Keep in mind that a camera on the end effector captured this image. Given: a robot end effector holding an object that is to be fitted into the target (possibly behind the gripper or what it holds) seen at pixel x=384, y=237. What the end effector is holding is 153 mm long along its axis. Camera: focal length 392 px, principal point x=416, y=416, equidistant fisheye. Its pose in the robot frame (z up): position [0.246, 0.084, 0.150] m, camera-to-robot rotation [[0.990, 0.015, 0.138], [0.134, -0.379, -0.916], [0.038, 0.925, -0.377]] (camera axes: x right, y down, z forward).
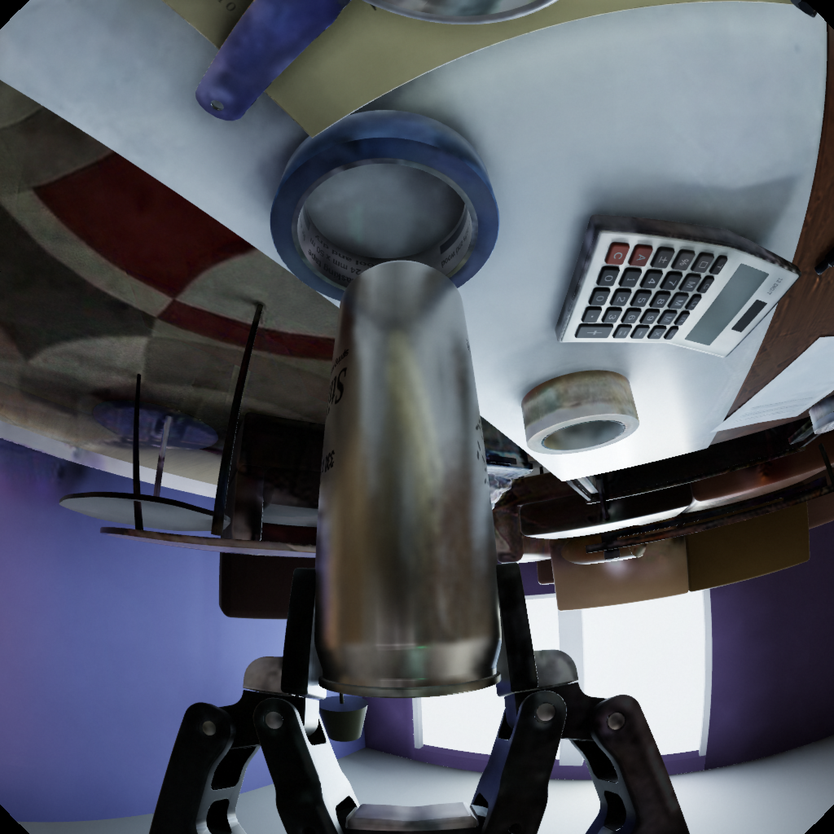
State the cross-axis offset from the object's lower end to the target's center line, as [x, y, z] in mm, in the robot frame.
[-10.1, 31.2, 0.0]
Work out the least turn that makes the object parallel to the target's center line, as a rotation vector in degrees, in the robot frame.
[9, 1, 0]
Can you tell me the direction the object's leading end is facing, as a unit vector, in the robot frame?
[0.03, -0.16, -0.99]
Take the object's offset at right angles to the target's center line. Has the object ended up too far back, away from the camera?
Yes
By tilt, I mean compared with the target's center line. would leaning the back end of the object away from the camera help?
yes
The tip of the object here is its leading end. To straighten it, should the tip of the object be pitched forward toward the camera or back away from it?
The tip should be pitched forward toward the camera.
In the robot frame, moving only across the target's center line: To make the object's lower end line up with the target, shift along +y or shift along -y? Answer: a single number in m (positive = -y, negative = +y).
-0.031
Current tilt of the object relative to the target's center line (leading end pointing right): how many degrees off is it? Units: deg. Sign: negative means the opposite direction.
1
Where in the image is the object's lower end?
x=401, y=301
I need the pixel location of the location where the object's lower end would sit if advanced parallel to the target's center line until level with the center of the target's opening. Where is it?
x=400, y=287
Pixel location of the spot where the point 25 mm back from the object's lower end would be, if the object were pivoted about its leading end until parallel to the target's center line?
x=402, y=346
